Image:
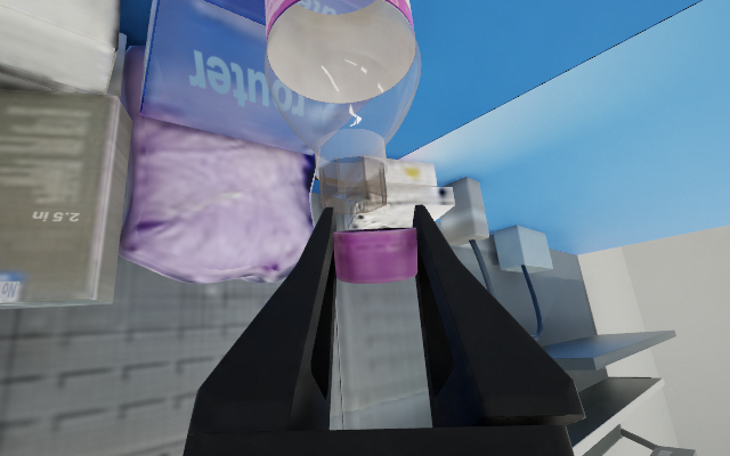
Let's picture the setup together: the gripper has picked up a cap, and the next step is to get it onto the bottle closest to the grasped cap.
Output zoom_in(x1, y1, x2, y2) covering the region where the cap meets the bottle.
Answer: zoom_in(290, 130, 460, 300)
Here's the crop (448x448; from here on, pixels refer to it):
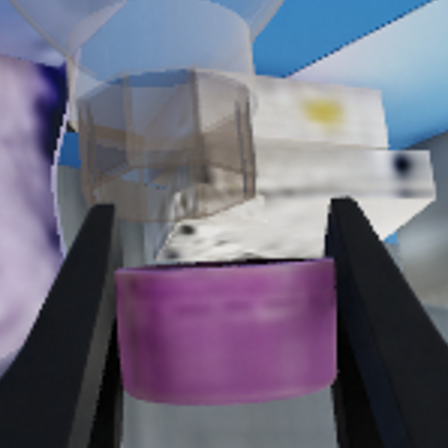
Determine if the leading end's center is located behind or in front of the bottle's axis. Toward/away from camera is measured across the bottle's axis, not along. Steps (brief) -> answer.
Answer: Leading end at [223, 263], bottle at [171, 194]
Gap along the axis ≈ 9.4 mm
Pushed straight on, it lands at [216, 198]
Its miss has a component of 8.2 px away from the viewer
Scale that way ≈ 2.49 px/mm
Offset = 8.2 / 2.49 = 3.3 mm
Answer: behind
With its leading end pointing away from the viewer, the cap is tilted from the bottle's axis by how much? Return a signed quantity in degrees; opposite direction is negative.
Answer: -18
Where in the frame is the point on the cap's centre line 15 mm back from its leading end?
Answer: [229, 373]
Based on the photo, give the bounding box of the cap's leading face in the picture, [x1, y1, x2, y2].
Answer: [112, 256, 335, 271]
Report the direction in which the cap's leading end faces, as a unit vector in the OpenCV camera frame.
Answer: [-0.06, -1.00, -0.03]
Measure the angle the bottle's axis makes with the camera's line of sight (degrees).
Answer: 70°
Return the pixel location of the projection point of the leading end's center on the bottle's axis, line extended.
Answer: [176, 260]
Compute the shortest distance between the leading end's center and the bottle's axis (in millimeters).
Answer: 7.0 mm
